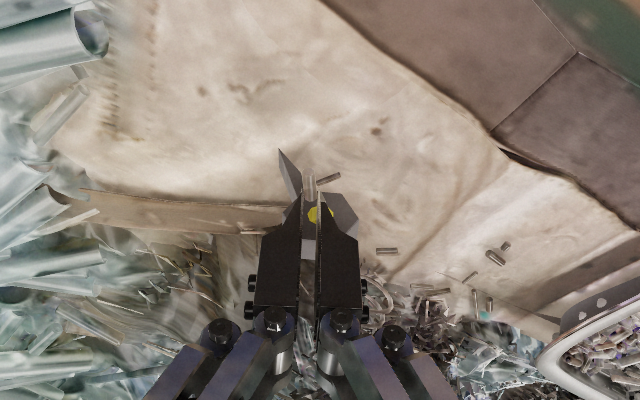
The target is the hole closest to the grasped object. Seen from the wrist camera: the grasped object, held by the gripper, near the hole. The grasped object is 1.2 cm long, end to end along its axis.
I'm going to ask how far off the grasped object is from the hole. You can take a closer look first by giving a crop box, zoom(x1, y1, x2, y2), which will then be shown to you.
zoom(210, 130, 380, 300)
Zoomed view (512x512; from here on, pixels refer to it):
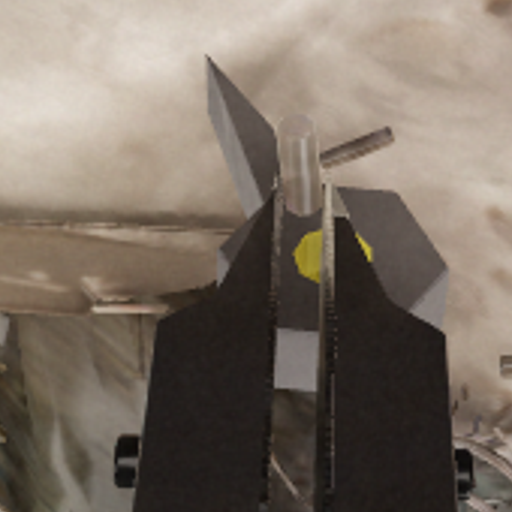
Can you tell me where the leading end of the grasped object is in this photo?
(304,205)
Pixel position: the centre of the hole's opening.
(333,256)
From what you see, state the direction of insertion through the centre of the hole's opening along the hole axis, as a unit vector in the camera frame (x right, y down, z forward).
[-0.03, 0.70, 0.72]
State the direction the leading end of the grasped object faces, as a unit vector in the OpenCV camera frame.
[0.08, 0.73, 0.67]
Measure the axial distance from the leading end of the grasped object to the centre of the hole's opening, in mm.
19.9 mm
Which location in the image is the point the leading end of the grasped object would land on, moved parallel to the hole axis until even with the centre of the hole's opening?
(301,316)
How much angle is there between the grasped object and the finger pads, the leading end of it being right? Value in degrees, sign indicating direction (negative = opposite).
8
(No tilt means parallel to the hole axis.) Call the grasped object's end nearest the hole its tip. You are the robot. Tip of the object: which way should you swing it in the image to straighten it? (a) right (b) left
b
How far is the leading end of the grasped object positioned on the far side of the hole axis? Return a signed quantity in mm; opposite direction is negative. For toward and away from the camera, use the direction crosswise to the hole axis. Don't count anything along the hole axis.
-10.4
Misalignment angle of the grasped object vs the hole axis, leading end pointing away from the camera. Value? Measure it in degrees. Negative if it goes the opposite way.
-3
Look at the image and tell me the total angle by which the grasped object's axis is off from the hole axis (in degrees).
7°
